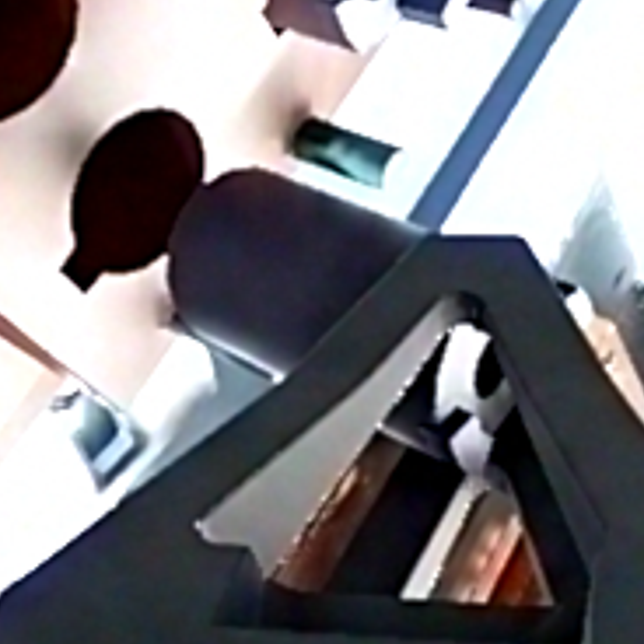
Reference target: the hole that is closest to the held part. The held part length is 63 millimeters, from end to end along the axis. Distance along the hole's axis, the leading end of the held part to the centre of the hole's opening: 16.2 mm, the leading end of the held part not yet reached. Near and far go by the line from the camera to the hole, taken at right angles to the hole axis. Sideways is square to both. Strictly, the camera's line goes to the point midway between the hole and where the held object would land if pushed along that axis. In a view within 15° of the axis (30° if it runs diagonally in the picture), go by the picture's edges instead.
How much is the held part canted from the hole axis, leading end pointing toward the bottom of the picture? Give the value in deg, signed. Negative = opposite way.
0
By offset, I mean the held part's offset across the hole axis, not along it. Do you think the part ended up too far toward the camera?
No
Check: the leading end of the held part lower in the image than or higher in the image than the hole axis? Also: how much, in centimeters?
0.03 cm lower
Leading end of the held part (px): (228, 245)
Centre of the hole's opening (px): (135, 202)
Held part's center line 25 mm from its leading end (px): (344, 297)
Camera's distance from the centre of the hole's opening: 19.7 cm
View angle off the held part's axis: 50 deg
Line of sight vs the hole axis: 45 deg
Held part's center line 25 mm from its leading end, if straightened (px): (344, 298)
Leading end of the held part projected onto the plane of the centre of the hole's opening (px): (161, 216)
